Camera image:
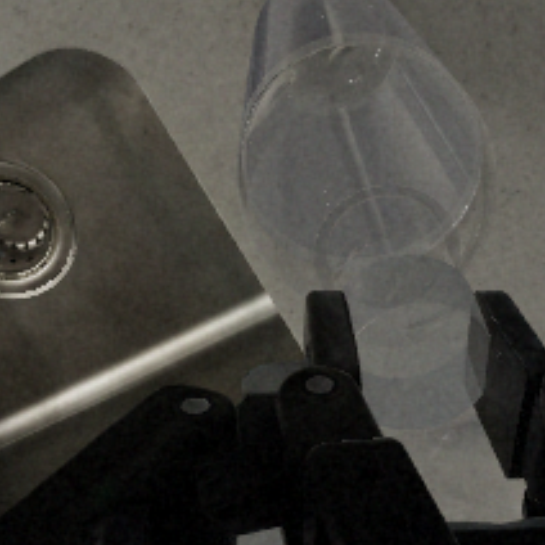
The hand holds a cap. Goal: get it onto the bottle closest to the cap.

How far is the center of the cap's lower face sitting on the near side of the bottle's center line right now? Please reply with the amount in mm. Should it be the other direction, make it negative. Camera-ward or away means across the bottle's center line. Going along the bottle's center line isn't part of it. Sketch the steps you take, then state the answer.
Leading end at (404, 319), bottle at (388, 257)
Gap along the axis ≈ 21.9 mm
Pushed straight on, it lands at (392, 271)
Its miss has a component of 14.0 px to the far side
Scale that way ≈ 4.02 px/mm
Offset = 14.0 / 4.02 = 3.5 mm
So: -3.5

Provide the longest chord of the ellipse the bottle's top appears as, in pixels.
149 px

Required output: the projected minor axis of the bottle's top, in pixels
133 px

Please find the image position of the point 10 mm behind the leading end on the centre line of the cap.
(411, 347)

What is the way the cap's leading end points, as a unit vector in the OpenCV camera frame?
[-0.01, -0.49, 0.87]

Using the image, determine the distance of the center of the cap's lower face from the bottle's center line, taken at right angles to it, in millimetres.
3.5 mm
